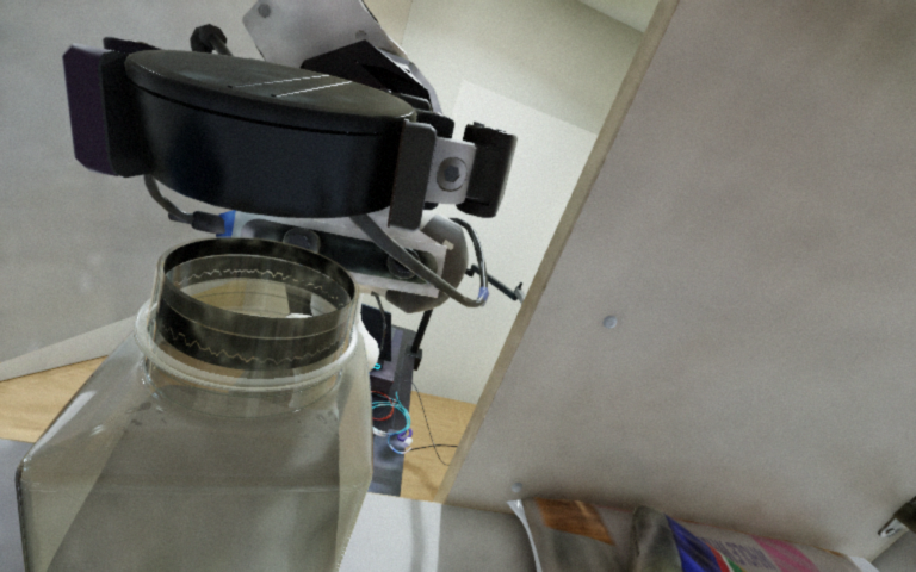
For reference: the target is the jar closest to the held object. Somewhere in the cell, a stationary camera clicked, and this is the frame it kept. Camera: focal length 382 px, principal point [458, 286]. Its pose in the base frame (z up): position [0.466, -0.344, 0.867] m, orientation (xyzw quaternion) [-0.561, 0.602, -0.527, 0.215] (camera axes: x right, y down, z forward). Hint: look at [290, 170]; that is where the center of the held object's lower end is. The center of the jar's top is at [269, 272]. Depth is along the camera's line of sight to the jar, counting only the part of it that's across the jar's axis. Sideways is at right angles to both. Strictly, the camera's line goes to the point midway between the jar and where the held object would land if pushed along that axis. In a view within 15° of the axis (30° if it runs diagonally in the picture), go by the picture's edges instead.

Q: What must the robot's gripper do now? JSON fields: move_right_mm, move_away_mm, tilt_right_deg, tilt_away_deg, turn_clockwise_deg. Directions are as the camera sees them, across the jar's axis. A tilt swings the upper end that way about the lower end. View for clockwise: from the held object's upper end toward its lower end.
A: {"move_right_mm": -0.6, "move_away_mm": 2.8, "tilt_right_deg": 9, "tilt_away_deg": 7, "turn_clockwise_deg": 0}

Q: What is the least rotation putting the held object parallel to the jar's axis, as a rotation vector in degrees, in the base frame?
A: [9, 7, 0]

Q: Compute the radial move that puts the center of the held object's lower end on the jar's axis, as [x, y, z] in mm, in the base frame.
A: [2.8, 0.7, 0.0]

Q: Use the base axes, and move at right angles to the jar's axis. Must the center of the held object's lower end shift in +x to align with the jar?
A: Yes

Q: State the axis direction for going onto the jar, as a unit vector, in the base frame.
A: [0.00, 0.00, -1.00]
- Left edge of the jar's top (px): [159, 255]
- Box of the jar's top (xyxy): [156, 236, 359, 321]
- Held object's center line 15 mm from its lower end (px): [290, 103]
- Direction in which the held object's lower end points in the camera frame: [-0.22, 0.83, 0.51]
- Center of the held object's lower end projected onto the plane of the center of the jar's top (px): [271, 277]
